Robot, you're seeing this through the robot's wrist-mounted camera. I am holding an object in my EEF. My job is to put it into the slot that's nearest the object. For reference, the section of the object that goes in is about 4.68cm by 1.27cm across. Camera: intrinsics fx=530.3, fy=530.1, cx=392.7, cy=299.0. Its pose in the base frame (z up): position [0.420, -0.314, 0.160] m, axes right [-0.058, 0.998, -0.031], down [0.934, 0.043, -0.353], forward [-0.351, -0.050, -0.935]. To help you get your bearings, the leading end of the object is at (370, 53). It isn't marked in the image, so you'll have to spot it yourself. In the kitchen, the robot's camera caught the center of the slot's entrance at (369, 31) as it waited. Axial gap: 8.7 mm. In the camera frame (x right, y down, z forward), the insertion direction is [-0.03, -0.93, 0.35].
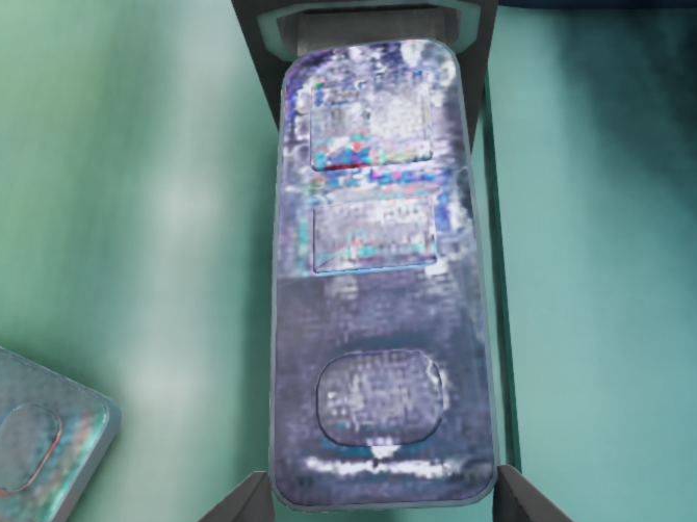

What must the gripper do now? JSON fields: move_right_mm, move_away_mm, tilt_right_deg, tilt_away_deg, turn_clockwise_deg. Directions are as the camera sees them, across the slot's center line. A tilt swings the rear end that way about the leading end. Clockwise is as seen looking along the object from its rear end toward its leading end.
{"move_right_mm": -0.1, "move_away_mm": 0.6, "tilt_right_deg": -1, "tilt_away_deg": -1, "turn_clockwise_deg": 5}

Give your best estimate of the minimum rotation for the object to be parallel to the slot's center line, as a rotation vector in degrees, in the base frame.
[0, -1, -1]

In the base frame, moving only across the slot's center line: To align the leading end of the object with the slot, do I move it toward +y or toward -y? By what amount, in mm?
0 mm

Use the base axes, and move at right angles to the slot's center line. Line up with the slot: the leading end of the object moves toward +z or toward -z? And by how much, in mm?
-z, 1 mm

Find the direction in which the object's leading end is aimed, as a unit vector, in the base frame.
[-0.99, -0.10, 0.02]

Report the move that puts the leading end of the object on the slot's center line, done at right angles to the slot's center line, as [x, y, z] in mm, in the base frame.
[0.0, -0.1, -0.6]

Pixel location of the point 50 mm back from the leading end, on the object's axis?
(375, 216)

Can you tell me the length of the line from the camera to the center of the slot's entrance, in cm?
16.6 cm

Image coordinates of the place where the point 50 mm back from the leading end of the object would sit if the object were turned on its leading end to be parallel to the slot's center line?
(372, 214)

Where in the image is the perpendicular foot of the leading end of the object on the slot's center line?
(370, 55)

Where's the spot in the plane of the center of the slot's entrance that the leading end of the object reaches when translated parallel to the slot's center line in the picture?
(370, 29)
